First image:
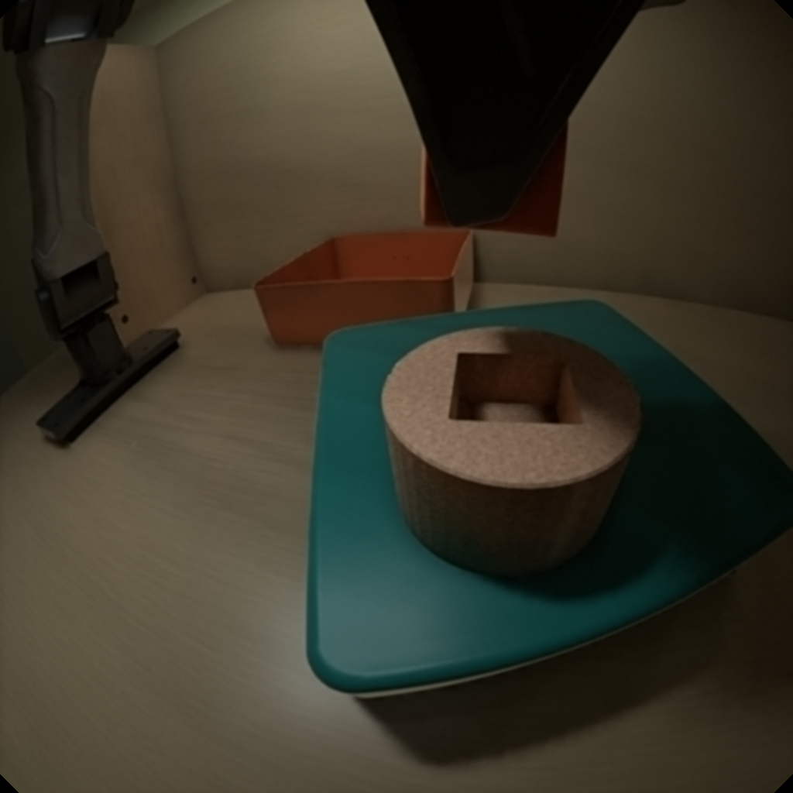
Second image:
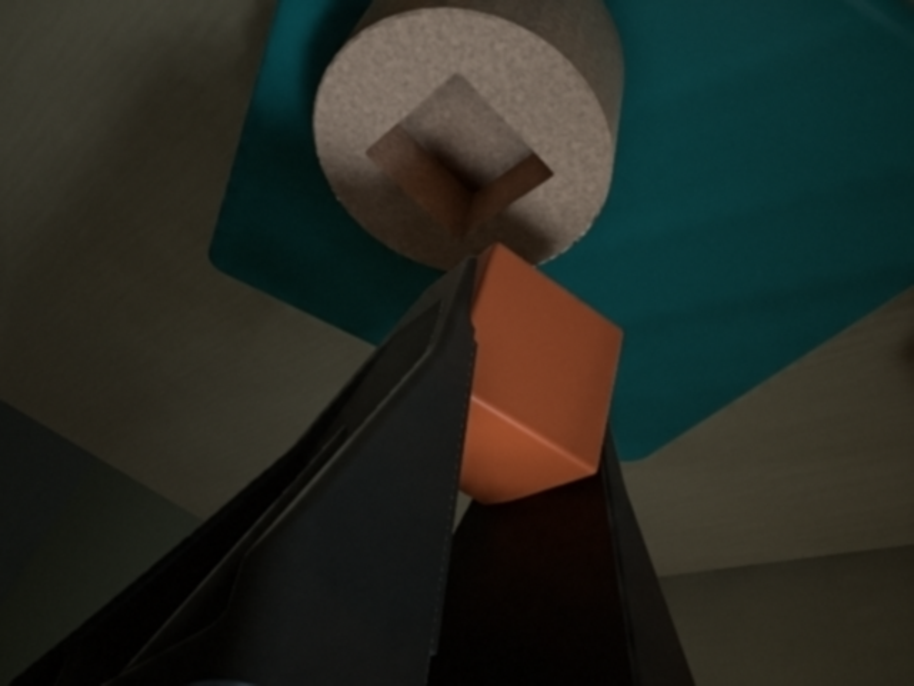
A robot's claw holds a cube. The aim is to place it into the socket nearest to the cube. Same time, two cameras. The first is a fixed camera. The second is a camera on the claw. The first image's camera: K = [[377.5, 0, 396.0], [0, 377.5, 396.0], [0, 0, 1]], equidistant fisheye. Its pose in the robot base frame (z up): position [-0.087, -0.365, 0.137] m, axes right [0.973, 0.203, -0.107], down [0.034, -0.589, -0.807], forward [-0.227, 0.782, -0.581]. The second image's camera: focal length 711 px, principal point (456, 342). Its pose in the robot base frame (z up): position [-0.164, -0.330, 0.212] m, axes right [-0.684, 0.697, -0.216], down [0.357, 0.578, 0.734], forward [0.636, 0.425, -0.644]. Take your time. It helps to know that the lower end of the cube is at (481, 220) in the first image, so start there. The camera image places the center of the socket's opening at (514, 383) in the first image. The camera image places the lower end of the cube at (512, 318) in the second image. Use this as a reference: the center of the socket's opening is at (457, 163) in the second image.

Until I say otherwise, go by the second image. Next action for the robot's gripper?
Swing the cube's rear end 3 degrees to the right and 6 degrees toward the viewer, pivoting on its leading end. Twist it 9 degrees clockwise, as seen from its rear end. Move the cube 19.7 mm to the left and 3.3 mm toward the viewer. Then push it straight in.
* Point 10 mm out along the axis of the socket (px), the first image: (516, 348)
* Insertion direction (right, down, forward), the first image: [0.11, 0.81, 0.58]
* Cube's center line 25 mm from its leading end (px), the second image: (478, 432)
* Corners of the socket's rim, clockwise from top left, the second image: (363, 152), (457, 70), (555, 174), (457, 239)
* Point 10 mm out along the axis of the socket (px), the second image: (447, 190)
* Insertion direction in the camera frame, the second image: [0.22, -0.73, 0.64]
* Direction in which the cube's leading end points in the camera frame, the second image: [0.28, -0.78, 0.56]
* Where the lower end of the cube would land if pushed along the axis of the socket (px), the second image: (540, 201)
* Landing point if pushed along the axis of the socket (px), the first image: (483, 347)
